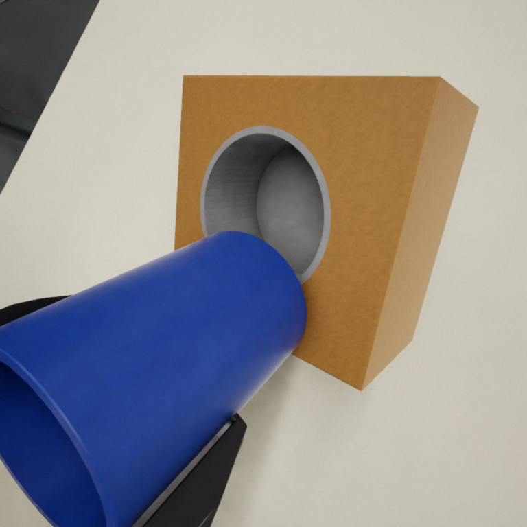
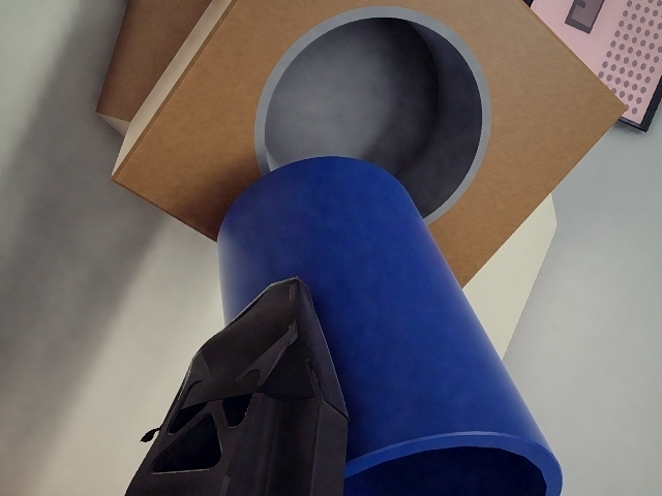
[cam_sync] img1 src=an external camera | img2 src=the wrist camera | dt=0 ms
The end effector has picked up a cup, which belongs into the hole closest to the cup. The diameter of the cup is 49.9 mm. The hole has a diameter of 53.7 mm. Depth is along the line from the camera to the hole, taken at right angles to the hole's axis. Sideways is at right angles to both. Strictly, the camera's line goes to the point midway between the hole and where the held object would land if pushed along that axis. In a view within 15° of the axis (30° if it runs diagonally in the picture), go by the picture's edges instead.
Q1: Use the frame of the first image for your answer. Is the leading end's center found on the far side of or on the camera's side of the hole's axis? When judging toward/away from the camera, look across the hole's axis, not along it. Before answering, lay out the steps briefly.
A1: The first image: leading end at [242, 298], hole at [256, 214]
The second image: leading end at [319, 244], hole at [376, 135]
Let g be the gap along the axis, d the offset away from the first image's camera, and s the offset downward in the first image
s ≈ 27.6 mm
In the first image it looks 8.0 mm out along the axis: 0.65 g + 0.75 d - 0.12 s = 8.0
In the second image it looks 11.2 mm out along the axis: 0.38 g - 0.73 d + 0.57 s = 11.2
Solving: g = 6.4 mm, d = 9.5 mm
Final answer: far side
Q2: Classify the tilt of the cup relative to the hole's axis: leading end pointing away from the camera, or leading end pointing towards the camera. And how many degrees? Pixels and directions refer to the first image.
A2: away, 4 degrees
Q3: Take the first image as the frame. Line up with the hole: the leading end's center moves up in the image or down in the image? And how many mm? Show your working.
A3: Leading end at [242, 298], hole at [256, 214]
Gap along the axis ≈ 6.6 mm
Pushed straight in, it lands at [254, 294]
Its miss has a component of 77.2 px down in the image
Scale that way ≈ 2.79 px/mm
Offset = 77.2 / 2.79 = 27.7 mm
Final answer: up, 27.7 mm
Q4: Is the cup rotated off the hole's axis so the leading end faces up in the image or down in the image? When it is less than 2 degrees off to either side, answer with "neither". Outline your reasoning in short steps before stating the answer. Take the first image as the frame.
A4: Leading end at [242, 298]
50 mm back along its center line: [129, 381]
If it were straight, that would be at [109, 346]
The difference has a component of 36.7 px down in the image
At about 3.98 px/mm, that's 36.7 / 3.98 = 9.2 mm
Its tail end leans asin(9.2 / 50) = 11° that way, so its leading end points up in the image
Final answer: up
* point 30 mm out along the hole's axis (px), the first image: [189, 222]
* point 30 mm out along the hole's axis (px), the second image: [413, 178]
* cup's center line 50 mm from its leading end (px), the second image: [372, 408]
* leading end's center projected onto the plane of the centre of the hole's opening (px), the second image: [315, 233]
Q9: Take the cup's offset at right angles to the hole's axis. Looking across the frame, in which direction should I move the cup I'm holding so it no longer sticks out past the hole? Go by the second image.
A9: To the right.
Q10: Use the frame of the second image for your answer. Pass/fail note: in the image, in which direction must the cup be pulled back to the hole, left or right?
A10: Right
